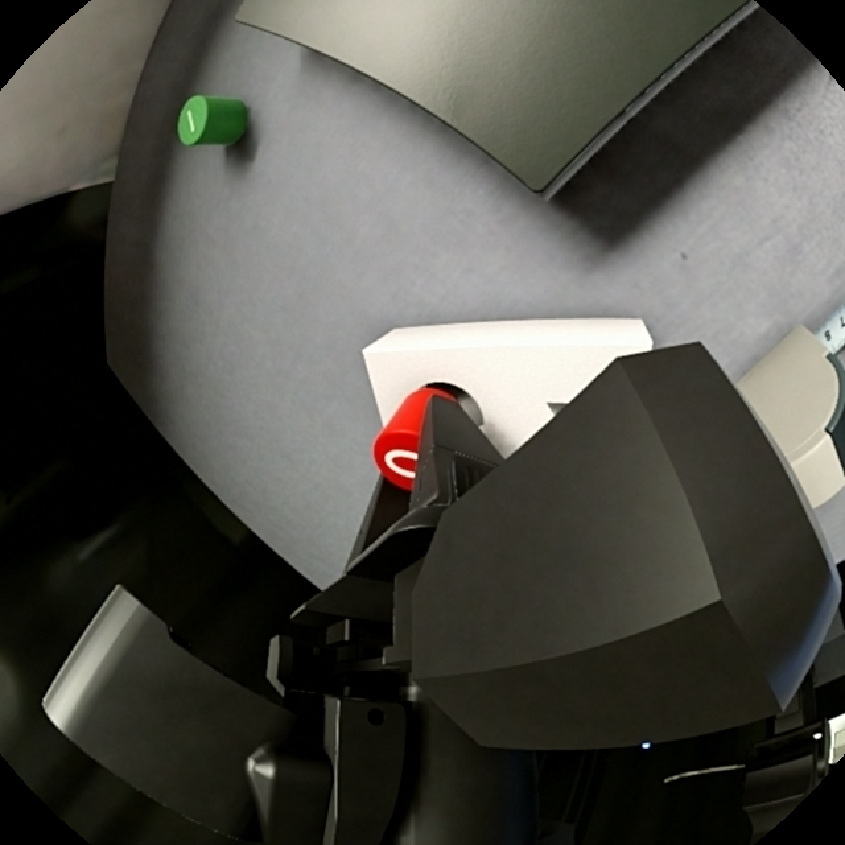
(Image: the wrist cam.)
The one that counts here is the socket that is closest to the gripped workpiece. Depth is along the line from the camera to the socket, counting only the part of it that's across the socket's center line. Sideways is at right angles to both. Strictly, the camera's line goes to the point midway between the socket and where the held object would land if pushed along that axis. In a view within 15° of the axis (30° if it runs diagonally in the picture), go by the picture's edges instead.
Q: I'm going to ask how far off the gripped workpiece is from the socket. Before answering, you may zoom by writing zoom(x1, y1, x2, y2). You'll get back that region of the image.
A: zoom(370, 360, 520, 510)
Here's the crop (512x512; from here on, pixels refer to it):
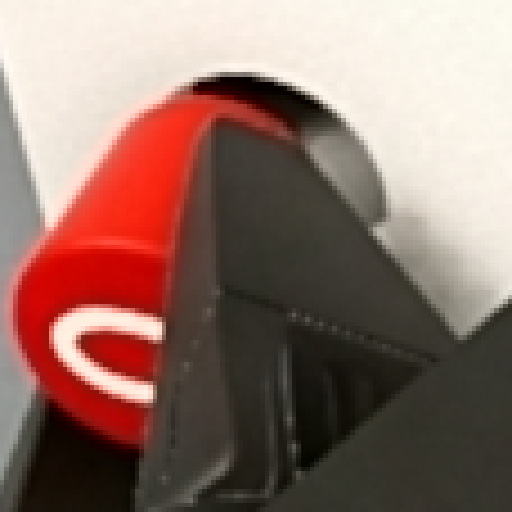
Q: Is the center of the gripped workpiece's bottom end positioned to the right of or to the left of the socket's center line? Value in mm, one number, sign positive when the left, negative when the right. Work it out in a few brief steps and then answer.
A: Leading end at (220, 198), socket at (258, 196)
Gap along the axis ≈ 2.3 mm
Pushed straight in, it lands at (228, 188)
Its miss has a component of 29.3 px to the left
Scale that way ≈ 8.5 px/mm
Offset = 29.3 / 8.5 = 3.4 mm
=> +3.4
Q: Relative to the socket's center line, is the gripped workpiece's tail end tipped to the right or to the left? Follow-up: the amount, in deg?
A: 5° right
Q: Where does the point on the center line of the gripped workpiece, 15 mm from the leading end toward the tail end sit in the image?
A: (178, 276)
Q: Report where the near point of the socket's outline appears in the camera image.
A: (327, 103)
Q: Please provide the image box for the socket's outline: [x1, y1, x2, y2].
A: [135, 72, 388, 309]
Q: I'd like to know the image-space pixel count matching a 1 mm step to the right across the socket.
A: 8.5
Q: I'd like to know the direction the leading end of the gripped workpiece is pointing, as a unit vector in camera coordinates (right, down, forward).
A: [0.33, -0.57, 0.75]
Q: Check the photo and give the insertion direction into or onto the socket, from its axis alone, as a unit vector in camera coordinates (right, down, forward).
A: [0.40, -0.50, 0.76]
